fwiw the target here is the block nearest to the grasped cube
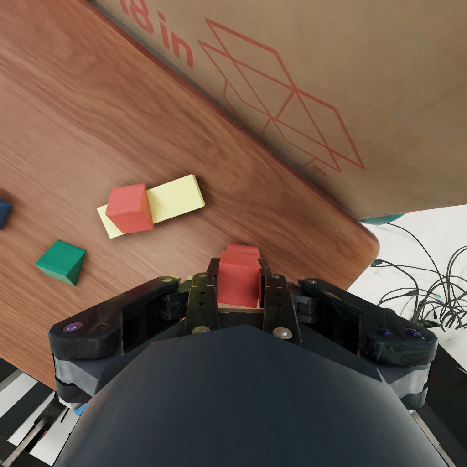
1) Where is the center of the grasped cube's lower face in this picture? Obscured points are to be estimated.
[238, 270]
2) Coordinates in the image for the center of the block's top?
[241, 269]
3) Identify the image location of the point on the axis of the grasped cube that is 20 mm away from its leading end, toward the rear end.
[238, 280]
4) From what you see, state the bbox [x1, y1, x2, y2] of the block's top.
[222, 250, 260, 288]
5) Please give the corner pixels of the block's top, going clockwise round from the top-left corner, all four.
[226, 250], [260, 254], [255, 288], [222, 284]
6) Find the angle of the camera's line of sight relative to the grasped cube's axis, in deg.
20
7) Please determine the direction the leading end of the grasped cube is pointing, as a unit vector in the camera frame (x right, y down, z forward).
[0.01, -0.19, 0.98]
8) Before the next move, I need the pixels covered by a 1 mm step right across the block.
1.2
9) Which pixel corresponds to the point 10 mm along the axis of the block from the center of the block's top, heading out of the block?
[241, 273]
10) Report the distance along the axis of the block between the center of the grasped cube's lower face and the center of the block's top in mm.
Can't tell exactly from this far: probably 4 to 24 mm. A closer look would settle it.
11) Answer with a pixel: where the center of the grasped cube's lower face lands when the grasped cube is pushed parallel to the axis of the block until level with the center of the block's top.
[238, 265]
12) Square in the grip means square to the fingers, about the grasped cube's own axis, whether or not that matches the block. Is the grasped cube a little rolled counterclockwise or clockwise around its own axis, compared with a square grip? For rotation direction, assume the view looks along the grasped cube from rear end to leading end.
clockwise
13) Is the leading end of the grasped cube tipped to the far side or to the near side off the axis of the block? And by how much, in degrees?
1° to the near side
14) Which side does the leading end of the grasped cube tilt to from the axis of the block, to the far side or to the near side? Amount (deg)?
1° to the near side
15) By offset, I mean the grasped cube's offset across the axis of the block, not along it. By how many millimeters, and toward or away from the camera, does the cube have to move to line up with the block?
3.3 mm away from the camera.
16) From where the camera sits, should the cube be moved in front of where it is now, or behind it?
behind
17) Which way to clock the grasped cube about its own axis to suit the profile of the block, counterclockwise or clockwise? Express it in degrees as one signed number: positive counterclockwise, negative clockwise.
2
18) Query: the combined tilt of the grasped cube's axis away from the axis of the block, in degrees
1
